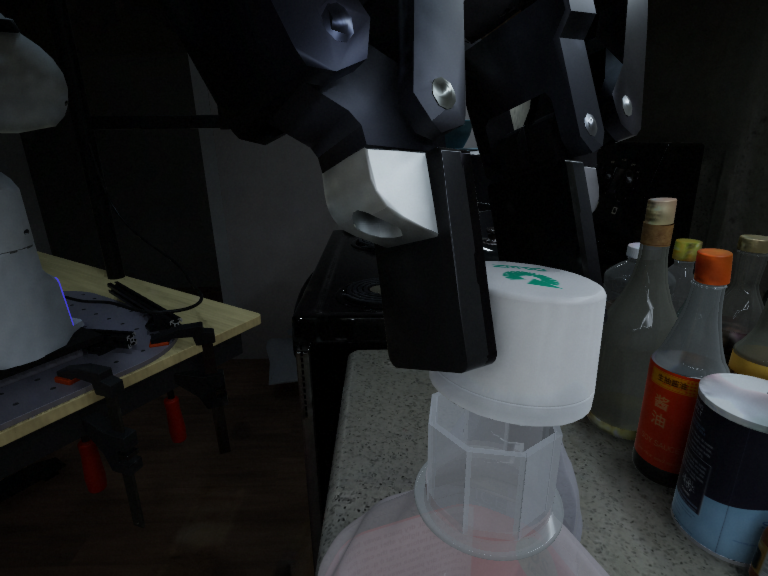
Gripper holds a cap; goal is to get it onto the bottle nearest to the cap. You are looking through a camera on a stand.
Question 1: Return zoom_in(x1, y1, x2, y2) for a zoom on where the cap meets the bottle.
zoom_in(340, 220, 650, 530)
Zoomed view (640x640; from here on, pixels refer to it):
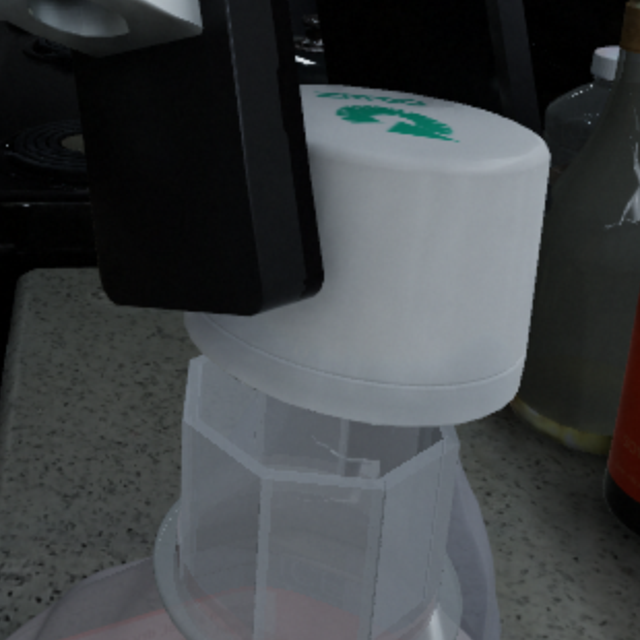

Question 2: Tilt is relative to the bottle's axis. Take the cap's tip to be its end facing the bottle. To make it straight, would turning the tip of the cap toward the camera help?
No

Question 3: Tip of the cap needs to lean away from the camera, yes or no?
Yes

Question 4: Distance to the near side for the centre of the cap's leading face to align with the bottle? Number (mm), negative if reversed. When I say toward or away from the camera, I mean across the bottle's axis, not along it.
+3

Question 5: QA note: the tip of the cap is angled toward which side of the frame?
Left

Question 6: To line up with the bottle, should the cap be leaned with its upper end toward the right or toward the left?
Its upper end should be leaned toward the left.

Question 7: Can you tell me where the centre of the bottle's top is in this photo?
(314, 399)

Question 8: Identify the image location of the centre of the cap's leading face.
(343, 338)

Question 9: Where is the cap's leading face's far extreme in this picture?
(346, 277)

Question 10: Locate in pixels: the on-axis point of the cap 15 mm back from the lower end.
(365, 199)

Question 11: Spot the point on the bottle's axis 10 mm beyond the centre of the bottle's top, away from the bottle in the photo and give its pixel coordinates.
(321, 312)

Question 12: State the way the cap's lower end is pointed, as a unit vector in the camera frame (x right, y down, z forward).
[-0.07, 0.96, 0.27]

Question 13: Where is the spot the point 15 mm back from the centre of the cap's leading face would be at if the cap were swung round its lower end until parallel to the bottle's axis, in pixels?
(355, 202)

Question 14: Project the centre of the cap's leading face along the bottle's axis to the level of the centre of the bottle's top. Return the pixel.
(340, 385)

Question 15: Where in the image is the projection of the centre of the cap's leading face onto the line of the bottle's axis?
(318, 351)

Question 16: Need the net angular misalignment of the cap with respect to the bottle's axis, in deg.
6

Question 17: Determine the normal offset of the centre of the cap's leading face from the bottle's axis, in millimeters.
4
